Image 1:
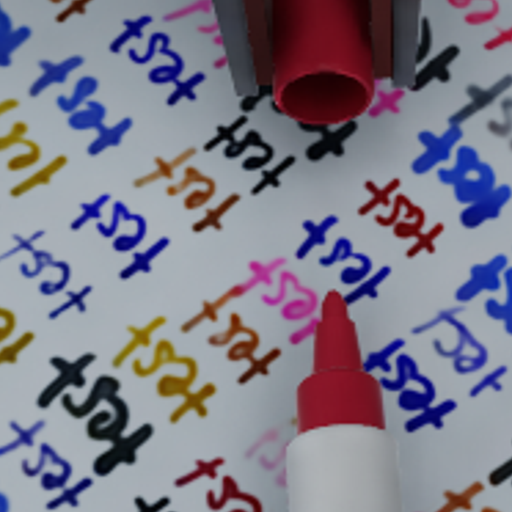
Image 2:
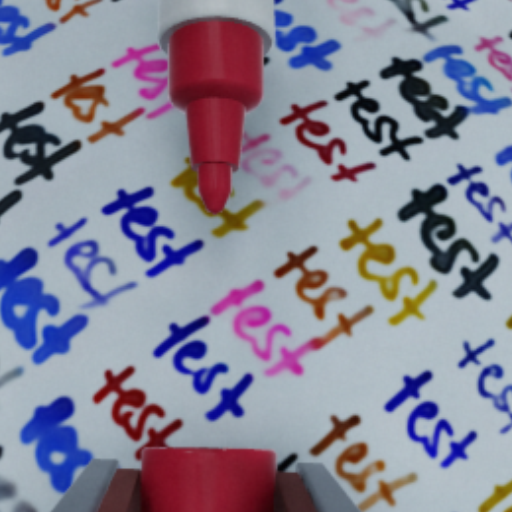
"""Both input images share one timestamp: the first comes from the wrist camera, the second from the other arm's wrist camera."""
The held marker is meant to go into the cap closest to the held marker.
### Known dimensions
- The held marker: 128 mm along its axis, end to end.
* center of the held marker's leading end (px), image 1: [333, 289]
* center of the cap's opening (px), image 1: [324, 98]
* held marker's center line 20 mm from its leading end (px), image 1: [339, 404]
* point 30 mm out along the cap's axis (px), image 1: [332, 271]
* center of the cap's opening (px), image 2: [209, 448]
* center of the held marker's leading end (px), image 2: [214, 215]
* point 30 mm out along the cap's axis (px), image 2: [213, 211]
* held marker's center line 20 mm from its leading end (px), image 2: [215, 83]
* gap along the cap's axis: 31 mm
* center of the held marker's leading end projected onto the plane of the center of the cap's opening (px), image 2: [210, 448]
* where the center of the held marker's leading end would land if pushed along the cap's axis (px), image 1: [324, 112]
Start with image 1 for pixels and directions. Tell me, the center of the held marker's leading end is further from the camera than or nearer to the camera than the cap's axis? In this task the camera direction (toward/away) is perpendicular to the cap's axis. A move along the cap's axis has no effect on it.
further
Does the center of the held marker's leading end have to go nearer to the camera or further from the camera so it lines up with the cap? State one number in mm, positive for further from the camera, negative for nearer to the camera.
-4
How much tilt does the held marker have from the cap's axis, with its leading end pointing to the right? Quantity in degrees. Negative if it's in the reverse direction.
-0.6
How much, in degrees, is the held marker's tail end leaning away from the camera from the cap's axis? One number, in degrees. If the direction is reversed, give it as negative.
-8.0
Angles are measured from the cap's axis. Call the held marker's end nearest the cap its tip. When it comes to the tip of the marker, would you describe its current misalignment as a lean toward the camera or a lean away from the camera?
Away
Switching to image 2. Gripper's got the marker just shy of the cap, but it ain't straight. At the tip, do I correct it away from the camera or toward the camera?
Toward
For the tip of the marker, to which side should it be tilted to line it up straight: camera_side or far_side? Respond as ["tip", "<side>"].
["tip", "camera_side"]
